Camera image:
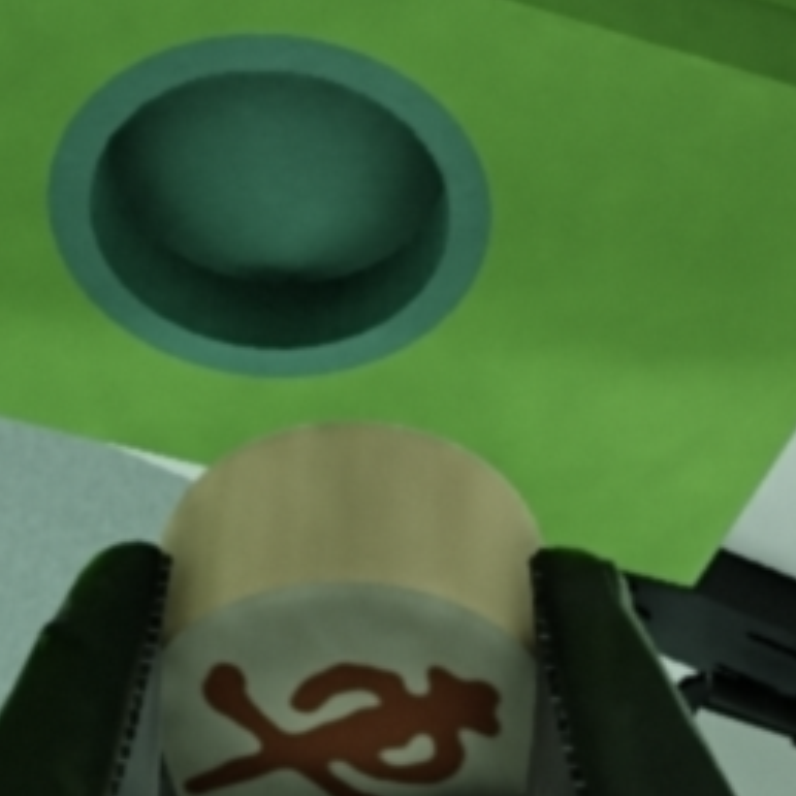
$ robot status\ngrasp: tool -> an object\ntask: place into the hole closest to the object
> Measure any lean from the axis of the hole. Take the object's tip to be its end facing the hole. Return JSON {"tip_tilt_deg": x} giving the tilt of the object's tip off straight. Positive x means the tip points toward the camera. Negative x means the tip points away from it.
{"tip_tilt_deg": -4.1}

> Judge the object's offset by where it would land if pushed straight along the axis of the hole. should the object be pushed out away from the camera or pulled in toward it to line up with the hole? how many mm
pulled in toward the camera, 6.7 mm

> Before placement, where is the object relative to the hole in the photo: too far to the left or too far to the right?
It's too far to the right.

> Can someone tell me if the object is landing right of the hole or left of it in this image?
It's landing right of it.

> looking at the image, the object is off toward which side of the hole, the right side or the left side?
the right side
